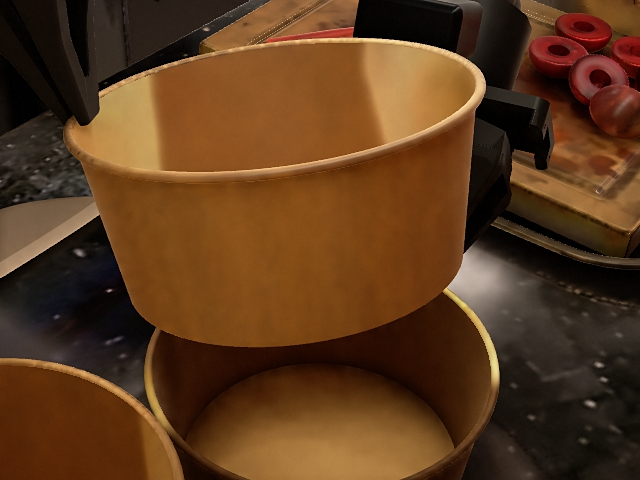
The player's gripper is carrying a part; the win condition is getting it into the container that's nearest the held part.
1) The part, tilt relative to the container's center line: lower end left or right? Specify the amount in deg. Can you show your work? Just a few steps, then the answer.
Lower end at (295, 263)
50 mm back along its center line: (278, 131)
If it were straight, that would be at (296, 146)
The difference has a component of 19.6 px left
At about 2.97 px/mm, that's 19.6 / 2.97 = 6.6 mm
Its rear end leans asin(6.6 / 50) = 8° that way, so its lower end points right
Answer: right, 8°

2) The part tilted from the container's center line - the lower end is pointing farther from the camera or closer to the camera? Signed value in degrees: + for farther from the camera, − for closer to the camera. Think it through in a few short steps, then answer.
Lower end at (295, 263)
50 mm back along its center line: (278, 131)
If it were straight, that would be at (296, 146)
The difference has a component of 18.8 px farther from the camera
At about 1.63 px/mm, that's 18.8 / 1.63 = 11.5 mm
Its rear end leans asin(11.5 / 50) = 13° that way, so its lower end points closer to the camera
Answer: -13

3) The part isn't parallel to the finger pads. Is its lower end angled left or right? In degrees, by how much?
left, 10°

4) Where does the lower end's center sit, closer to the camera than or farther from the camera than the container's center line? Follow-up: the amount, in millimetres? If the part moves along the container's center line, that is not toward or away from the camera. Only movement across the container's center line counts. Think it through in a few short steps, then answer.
Lower end at (295, 263), container at (322, 358)
Gap along the axis ≈ 60.9 mm
Pushed straight in, it lands at (294, 384)
Its miss has a component of 27.1 px closer to the camera
Scale that way ≈ 1.78 px/mm
Offset = 27.1 / 1.78 = 15.2 mm
Answer: closer, 15.2 mm
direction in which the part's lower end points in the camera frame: [0.11, 0.90, 0.41]
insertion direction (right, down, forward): [-0.02, 0.79, 0.61]
